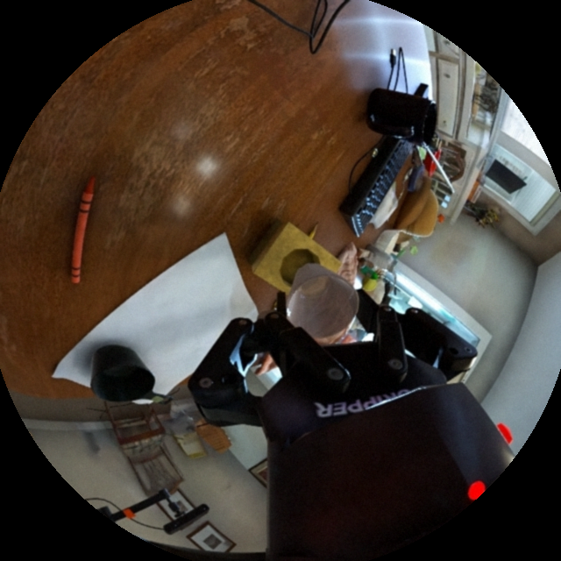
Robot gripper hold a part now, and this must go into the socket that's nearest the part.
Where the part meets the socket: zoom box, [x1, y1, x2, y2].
[270, 230, 370, 330]
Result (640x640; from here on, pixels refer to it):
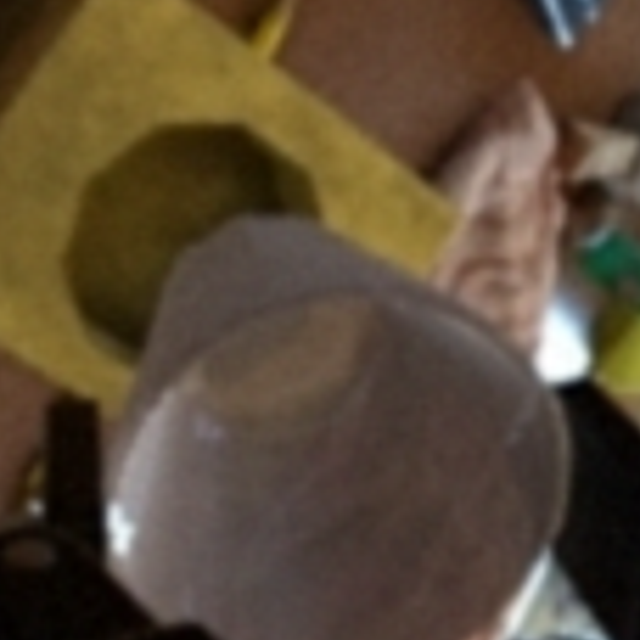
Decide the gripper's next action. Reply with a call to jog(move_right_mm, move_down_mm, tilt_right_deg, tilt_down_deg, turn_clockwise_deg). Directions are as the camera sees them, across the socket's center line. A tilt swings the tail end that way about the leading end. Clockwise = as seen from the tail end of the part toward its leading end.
jog(-5.4, -5.1, 8, -9, 0)
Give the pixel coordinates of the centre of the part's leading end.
(266, 315)
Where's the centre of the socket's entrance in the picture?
(200, 256)
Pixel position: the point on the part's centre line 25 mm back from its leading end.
(295, 389)
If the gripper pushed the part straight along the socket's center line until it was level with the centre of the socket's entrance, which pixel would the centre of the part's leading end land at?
(229, 284)
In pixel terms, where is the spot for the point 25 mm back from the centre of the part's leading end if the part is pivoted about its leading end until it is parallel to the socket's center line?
(320, 361)
